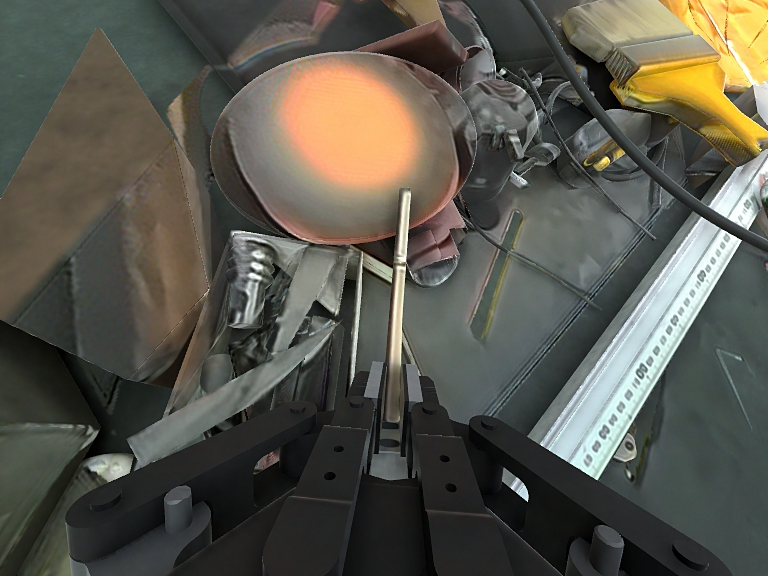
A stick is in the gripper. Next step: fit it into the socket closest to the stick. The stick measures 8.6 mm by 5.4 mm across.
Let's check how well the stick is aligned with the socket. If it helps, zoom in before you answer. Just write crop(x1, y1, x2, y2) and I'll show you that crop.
crop(350, 360, 450, 460)
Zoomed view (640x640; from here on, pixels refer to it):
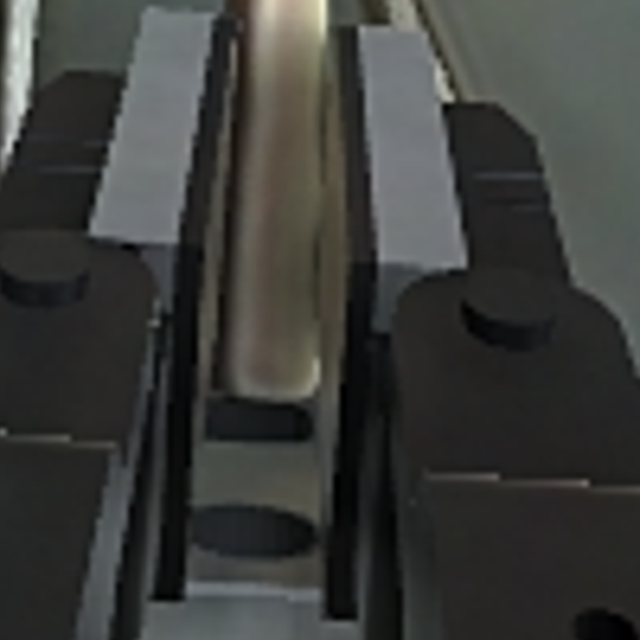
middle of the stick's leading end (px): (256, 392)
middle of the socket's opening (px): (231, 421)
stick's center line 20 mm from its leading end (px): (274, 106)
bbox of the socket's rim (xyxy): [148, 398, 315, 443]
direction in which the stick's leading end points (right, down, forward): [-0.07, 0.98, -0.17]
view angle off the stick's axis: 78°
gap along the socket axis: 2.7 mm
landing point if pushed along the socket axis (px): (253, 431)
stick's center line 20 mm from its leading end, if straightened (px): (274, 108)
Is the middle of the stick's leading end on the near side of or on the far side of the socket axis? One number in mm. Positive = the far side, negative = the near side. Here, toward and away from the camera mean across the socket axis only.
-1.8
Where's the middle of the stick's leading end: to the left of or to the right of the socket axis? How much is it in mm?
right, 1.7 mm
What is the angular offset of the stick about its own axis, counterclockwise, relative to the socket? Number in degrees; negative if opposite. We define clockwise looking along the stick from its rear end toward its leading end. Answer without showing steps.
-12
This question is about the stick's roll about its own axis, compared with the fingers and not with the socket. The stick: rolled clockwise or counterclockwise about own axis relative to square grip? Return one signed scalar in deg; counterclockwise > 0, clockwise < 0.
-7
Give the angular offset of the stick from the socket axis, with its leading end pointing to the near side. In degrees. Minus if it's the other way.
4
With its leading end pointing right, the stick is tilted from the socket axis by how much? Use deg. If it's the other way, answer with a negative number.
0
